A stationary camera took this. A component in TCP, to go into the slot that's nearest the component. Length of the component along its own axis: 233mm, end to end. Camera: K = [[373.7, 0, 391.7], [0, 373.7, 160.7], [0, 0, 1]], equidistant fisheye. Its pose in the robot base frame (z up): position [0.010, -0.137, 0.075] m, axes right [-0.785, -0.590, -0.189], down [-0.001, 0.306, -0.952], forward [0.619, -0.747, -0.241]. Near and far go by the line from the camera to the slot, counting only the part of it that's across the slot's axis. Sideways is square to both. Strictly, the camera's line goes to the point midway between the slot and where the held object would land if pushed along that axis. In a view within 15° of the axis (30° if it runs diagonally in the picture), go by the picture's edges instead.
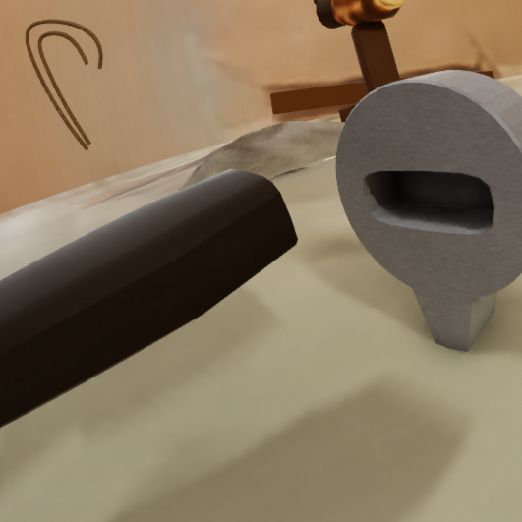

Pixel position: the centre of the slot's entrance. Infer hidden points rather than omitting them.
(421, 201)

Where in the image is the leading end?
(258, 203)

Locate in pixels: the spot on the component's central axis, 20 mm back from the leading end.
(167, 250)

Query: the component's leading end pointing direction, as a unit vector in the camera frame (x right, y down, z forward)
[0.66, -0.38, 0.65]

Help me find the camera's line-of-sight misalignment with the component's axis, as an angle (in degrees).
70.6

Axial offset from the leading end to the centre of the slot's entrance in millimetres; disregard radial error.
29 mm

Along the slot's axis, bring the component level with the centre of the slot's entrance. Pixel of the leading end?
(357, 157)

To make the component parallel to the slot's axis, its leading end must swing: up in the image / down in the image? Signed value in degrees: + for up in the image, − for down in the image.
-1.3

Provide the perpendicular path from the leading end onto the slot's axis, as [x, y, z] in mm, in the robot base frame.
[-16.7, 0.0, -10.5]

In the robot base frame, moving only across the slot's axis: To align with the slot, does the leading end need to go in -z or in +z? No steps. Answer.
-z

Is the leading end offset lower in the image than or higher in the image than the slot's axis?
higher

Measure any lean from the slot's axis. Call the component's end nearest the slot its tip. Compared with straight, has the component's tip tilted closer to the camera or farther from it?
Closer to the camera.

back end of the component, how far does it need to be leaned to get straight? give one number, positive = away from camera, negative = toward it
-7.9°

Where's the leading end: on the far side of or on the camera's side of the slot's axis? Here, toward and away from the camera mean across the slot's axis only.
far side

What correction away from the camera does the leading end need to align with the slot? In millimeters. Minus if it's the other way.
-11

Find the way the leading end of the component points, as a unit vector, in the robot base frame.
[-0.12, -0.99, 0.08]
